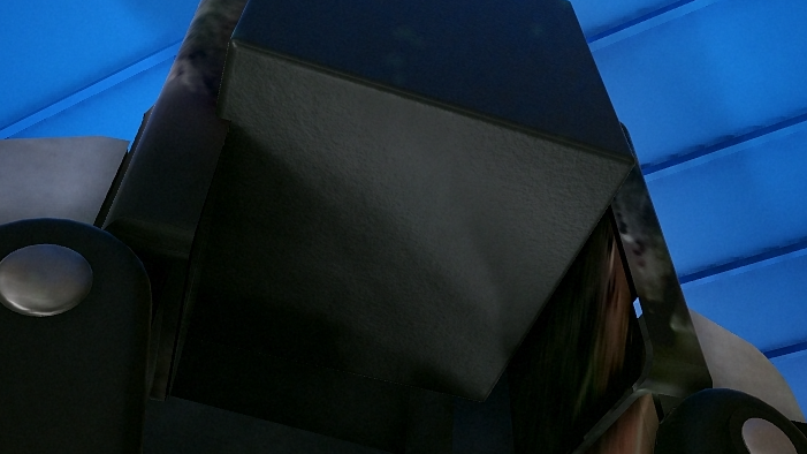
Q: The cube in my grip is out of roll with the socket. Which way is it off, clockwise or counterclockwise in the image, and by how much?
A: Counterclockwise, by 3°.
